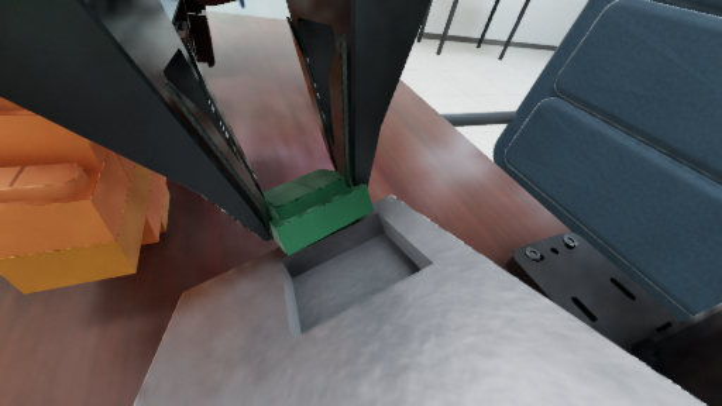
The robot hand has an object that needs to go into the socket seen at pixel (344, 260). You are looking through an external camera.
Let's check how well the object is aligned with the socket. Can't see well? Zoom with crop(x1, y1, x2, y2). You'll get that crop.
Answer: crop(250, 120, 530, 400)
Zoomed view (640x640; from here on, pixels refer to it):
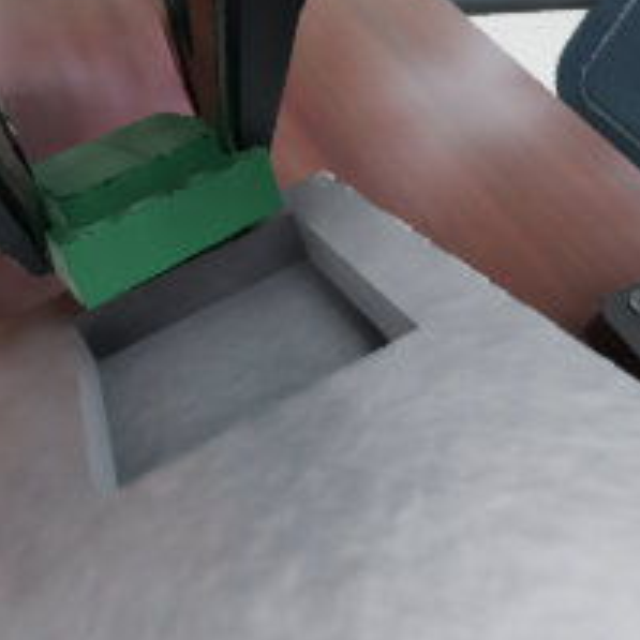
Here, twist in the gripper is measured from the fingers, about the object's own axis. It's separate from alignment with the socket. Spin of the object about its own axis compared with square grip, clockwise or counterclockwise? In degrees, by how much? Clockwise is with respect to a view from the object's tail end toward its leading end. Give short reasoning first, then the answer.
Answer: Across its leading end, its midline runs from [57, 275] to [234, 188]
Square in the fingers, that would run from [54, 268] to [242, 192]
So it's rolled about 12° counterclockwise
Answer: 12° counterclockwise
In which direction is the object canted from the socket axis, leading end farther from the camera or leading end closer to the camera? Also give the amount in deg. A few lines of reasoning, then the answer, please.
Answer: If it were straight, the object would be seen about 67° from end-on
It's seen about 69° from end-on
Its tail end leans 69 - 67 = 2° farther from the camera, so its leading end points closer to the camera
Answer: 2° closer
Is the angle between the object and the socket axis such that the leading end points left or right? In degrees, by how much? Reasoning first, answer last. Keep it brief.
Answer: Leading end at [151, 229]
10 mm back along its center line: [129, 171]
If it were straight, that would be at [125, 173]
The difference has a component of 4.0 px right
At about 6.7 px/mm, that's 4.0 / 6.7 = 0.6 mm
Its tail end leans asin(0.6 / 10) = 3° that way, so its leading end points left
Answer: 3° left
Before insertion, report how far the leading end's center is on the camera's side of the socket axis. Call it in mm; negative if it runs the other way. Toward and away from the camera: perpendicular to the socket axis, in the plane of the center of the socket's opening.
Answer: -26.6
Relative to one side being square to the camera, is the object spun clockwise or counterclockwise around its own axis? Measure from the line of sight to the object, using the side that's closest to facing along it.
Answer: counterclockwise
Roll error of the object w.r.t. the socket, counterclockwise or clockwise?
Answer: counterclockwise
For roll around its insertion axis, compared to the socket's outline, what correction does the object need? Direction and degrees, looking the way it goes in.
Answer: Clockwise 13°
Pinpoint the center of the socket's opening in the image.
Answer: [216, 321]
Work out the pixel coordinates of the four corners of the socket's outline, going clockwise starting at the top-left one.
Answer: [71, 318], [292, 212], [419, 327], [93, 501]
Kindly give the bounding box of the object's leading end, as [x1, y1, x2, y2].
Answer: [35, 173, 285, 311]
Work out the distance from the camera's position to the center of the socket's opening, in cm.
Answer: 8.1 cm
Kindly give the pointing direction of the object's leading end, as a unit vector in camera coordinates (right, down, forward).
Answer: [0.28, 0.89, 0.35]
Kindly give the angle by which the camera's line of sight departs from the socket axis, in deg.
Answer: 57
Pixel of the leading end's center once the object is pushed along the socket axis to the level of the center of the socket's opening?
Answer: [160, 247]
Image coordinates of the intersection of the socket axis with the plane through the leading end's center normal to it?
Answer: [206, 299]
